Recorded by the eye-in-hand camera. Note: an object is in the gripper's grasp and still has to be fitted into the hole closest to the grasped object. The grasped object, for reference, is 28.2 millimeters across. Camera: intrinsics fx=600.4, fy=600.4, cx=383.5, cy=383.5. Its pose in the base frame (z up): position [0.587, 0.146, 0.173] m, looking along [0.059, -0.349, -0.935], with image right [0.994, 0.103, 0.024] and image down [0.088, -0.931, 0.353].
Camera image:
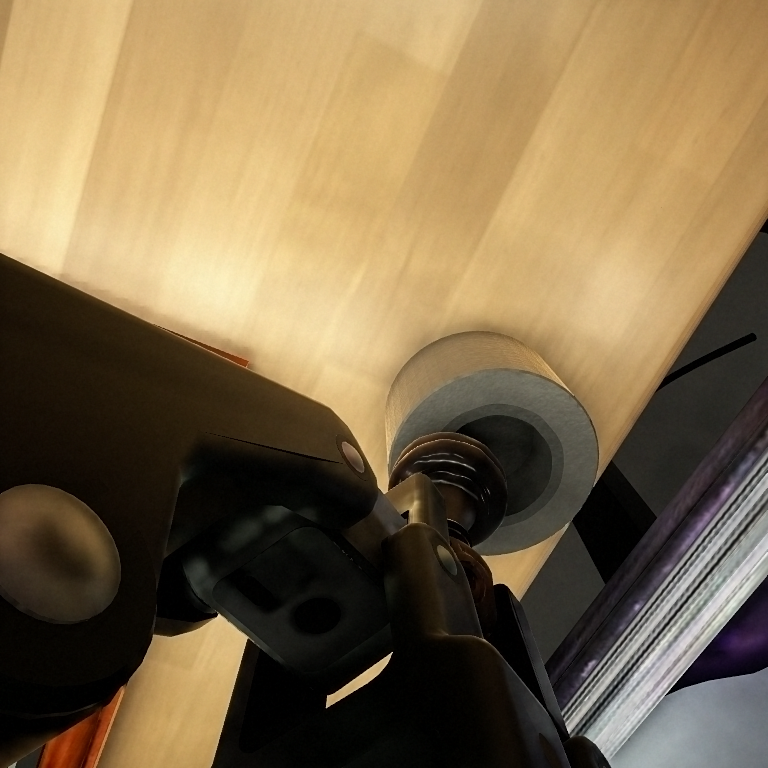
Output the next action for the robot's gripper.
Tilt the object's back end 9° right and 5° to the far side, pivoting on its leading end. Shift the object 12 mm right and 5 mm to the far side. Then guide it straight in.
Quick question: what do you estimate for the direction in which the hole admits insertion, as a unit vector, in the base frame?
[0.00, 0.00, -1.00]
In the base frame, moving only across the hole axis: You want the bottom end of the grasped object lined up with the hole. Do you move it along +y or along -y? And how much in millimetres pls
0 mm
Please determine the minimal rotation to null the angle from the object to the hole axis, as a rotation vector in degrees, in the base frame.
[1, 10, 0]
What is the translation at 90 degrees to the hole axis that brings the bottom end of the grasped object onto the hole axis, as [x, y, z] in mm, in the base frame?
[13.1, 0.1, 0.0]
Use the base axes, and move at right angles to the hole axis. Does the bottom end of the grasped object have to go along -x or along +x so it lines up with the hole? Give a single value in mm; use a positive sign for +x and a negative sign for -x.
13
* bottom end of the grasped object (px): (448, 482)
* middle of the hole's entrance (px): (494, 468)
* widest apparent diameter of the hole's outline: 117 px
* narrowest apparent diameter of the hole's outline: 101 px
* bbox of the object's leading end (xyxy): [392, 430, 506, 531]
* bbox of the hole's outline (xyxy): [435, 415, 552, 518]
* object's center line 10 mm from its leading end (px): (446, 502)
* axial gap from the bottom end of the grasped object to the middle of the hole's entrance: 9 mm
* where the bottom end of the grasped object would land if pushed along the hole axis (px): (444, 465)
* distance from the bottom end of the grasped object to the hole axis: 13 mm
